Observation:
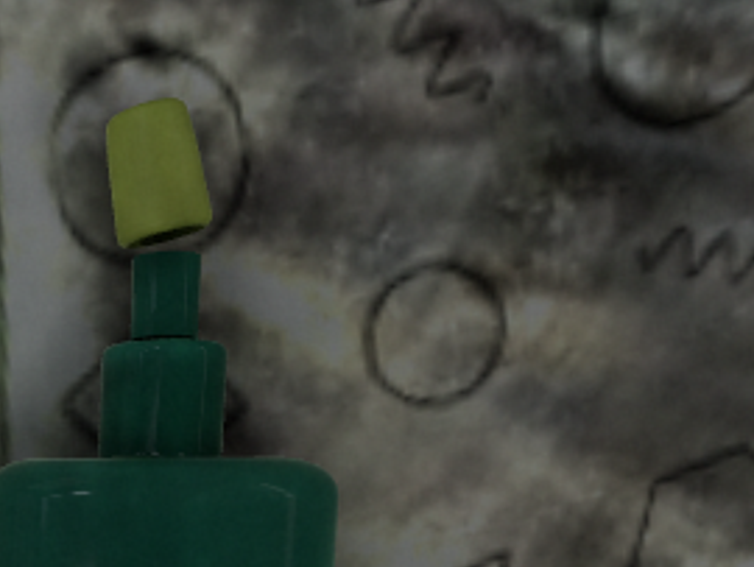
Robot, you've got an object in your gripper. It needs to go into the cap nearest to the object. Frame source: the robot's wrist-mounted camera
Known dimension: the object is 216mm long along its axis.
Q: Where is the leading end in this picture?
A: (166, 257)
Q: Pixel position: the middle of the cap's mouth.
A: (165, 236)
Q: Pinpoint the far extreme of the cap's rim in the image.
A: (166, 241)
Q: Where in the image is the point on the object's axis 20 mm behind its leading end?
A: (161, 417)
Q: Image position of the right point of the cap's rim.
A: (205, 225)
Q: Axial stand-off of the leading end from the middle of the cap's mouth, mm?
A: 2.2 mm
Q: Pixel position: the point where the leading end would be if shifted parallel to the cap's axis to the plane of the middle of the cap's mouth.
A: (164, 239)
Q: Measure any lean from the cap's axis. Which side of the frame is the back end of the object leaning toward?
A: Left
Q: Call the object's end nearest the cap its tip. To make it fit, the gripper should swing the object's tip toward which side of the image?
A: Left
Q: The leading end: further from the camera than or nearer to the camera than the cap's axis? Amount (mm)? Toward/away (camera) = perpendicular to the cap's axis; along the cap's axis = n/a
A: Hard to tell from this view: somewhere between 1.0 mm nearer and 11.0 mm further. I'd look again from closer, or from another side.
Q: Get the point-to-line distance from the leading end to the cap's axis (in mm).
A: 2.9
